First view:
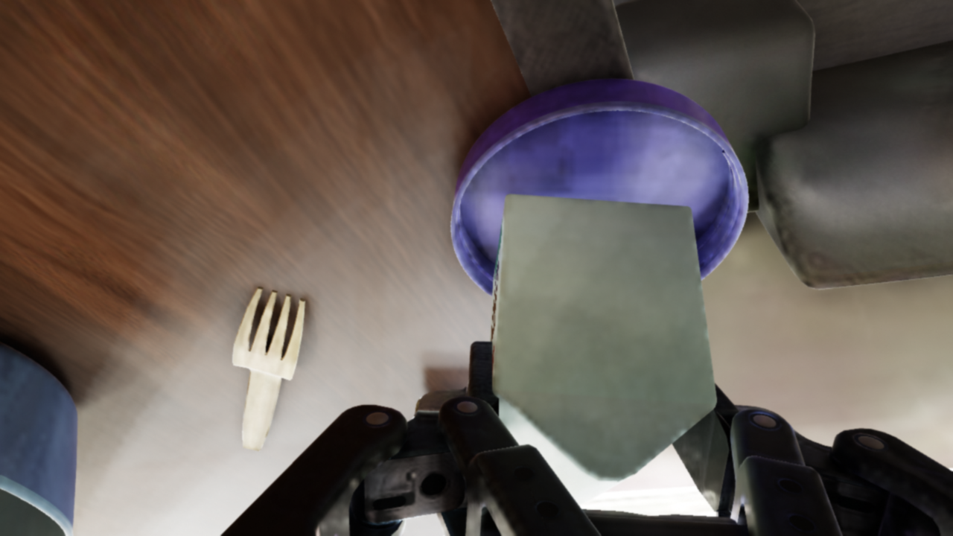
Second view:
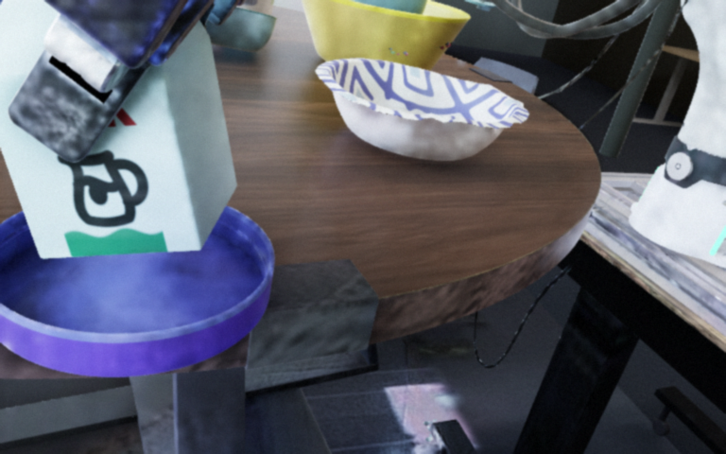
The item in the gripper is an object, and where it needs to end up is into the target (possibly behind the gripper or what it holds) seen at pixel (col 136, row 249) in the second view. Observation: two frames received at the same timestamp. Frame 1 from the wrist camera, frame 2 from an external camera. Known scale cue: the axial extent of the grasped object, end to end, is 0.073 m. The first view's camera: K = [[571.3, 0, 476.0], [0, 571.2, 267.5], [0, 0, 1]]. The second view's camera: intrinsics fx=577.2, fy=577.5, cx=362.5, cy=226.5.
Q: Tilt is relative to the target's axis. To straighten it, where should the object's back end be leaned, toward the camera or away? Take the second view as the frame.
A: It should be leaned toward the camera.
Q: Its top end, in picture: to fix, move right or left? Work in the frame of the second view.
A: right
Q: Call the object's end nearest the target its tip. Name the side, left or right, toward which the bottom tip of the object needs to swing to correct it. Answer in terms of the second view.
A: left
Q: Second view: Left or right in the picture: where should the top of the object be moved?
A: Right
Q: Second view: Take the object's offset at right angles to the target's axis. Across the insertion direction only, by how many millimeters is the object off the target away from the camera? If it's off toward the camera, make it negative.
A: +5 mm
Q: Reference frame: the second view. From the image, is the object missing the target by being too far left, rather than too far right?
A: No
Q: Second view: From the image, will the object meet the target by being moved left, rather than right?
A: Yes
